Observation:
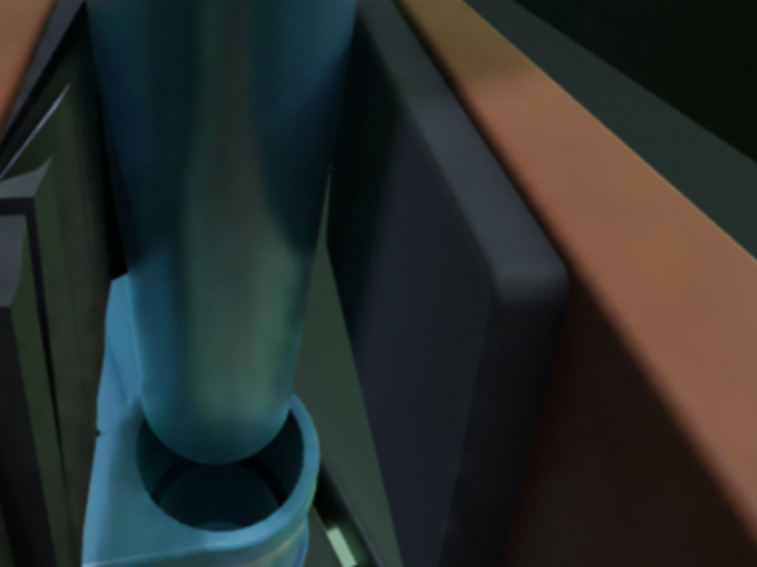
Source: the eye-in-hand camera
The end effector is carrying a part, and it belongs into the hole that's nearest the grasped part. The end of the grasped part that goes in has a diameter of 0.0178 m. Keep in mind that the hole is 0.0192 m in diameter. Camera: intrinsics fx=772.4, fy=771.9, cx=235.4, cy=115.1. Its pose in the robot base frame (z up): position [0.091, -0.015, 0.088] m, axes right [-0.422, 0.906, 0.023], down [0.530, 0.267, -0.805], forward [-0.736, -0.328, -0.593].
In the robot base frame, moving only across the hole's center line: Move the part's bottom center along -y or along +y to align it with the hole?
+y
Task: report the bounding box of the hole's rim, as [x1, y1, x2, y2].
[136, 373, 302, 529]
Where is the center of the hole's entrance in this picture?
(220, 444)
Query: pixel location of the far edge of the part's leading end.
(217, 331)
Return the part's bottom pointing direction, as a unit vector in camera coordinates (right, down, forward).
[-0.02, 0.76, 0.65]
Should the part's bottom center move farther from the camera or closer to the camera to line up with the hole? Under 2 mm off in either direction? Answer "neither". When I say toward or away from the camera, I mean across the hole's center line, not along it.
Closer
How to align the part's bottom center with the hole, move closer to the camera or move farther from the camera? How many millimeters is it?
4.7 mm closer
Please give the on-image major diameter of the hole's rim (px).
167
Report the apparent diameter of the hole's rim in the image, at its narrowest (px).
156
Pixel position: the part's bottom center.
(216, 395)
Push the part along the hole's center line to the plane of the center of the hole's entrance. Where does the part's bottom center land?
(216, 408)
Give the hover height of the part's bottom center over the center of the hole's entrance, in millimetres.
2.7
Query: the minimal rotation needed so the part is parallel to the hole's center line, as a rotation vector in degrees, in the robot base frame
[2, -4, 0]
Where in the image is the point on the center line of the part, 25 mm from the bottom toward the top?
(218, 263)
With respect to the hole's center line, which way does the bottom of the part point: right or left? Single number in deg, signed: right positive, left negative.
0
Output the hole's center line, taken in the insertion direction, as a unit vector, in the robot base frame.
[0.00, 0.00, -1.00]
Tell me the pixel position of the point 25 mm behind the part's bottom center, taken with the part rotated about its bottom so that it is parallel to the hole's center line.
(218, 248)
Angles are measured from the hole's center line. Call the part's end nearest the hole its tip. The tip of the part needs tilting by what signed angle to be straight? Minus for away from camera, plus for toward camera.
+4°
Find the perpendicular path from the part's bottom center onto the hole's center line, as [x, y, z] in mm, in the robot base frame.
[4.0, 2.5, 0.0]
